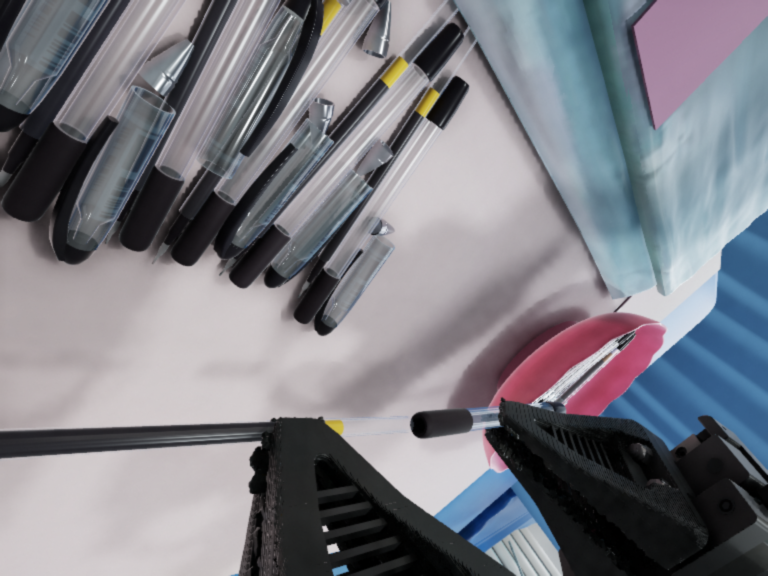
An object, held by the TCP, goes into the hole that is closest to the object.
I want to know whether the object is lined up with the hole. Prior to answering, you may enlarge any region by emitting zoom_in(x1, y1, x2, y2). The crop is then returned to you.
zoom_in(340, 380, 440, 480)
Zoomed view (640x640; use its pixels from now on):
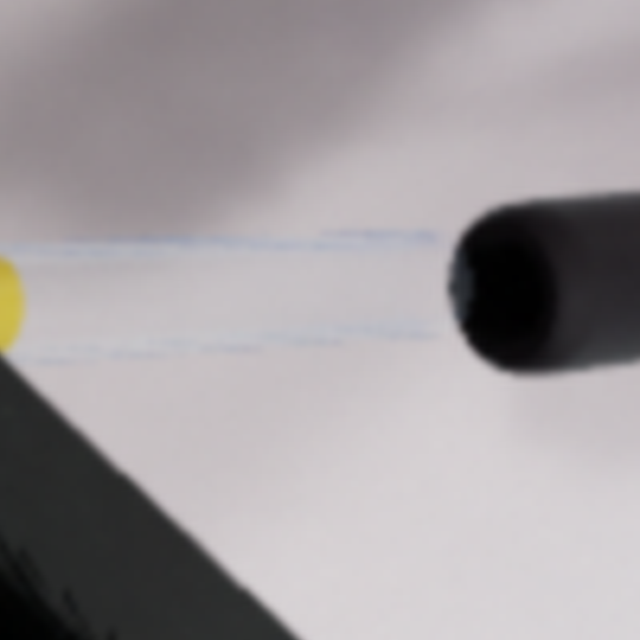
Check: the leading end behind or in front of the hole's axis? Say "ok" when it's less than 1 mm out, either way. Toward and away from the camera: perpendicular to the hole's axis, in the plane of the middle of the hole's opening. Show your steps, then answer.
Leading end at (435, 282), hole at (503, 290)
Gap along the axis ≈ 2.4 mm
Pushed straight in, it lands at (464, 281)
Its miss has a component of 38.0 px away from the viewer
Scale that way ≈ 13.16 px/mm
Offset = 38.0 / 13.16 = 2.9 mm
So: behind
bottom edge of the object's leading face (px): (439, 335)
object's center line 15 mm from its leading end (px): (237, 292)
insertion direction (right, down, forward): [0.72, 0.17, 0.67]
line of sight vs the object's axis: 44°
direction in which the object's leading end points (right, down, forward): [0.73, 0.18, 0.66]
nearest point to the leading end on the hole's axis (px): (474, 292)
